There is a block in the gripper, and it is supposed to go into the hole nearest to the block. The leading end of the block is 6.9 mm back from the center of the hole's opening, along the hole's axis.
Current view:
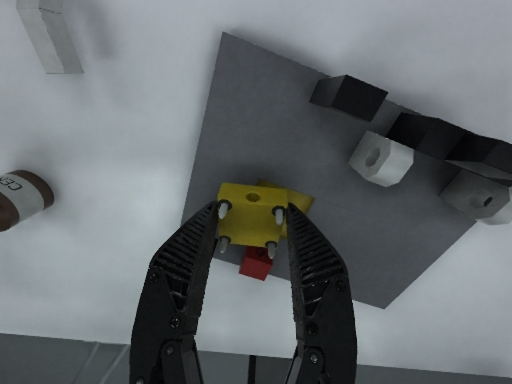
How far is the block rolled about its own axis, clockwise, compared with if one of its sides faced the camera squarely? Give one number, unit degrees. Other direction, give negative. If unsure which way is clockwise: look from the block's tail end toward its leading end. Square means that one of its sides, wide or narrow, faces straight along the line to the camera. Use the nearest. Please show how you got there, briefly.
Across its leading end, its midline runs from (223,205) to (280,211)
Square to the camera, that would run from (223,204) to (280,211)
So it's rolled about 0°
Answer: 0
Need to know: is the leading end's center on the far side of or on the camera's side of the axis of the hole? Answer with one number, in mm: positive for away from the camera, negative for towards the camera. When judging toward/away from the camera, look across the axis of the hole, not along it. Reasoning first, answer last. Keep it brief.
Leading end at (252,208), hole at (276,212)
Gap along the axis ≈ 6.9 mm
Pushed straight in, it lands at (252,203)
Its miss has a component of 7.7 px towards the camera
Scale that way ≈ 1.04 px/mm
Offset = 7.7 / 1.04 = 7.4 mm
Answer: -7.4
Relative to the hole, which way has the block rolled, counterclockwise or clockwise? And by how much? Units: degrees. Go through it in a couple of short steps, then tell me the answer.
Across its leading end, its midline runs from (223,205) to (280,211)
Matched to the hole, that would run from (223,200) to (279,216)
So it's rolled about 13° counterclockwise
Answer: counterclockwise, 13 degrees
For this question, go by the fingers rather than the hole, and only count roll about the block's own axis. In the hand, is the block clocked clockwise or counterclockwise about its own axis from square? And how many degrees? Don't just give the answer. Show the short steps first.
Across its leading end, its midline runs from (223,205) to (280,211)
Square in the fingers, that would run from (223,207) to (281,209)
So it's rolled about 5° clockwise
Answer: clockwise, 5 degrees
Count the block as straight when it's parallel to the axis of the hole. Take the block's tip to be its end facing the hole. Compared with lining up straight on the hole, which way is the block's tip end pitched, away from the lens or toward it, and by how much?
Toward the lens, 12°
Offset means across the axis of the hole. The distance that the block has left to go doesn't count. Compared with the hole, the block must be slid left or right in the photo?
Right
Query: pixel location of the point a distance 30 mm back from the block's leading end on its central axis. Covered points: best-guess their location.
(248,239)
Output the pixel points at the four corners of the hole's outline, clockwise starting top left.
(258,178), (316,198), (291,242), (240,225)
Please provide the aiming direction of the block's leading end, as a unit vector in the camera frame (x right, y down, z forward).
[0.07, -0.62, 0.78]
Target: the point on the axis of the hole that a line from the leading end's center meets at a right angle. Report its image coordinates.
(276,217)
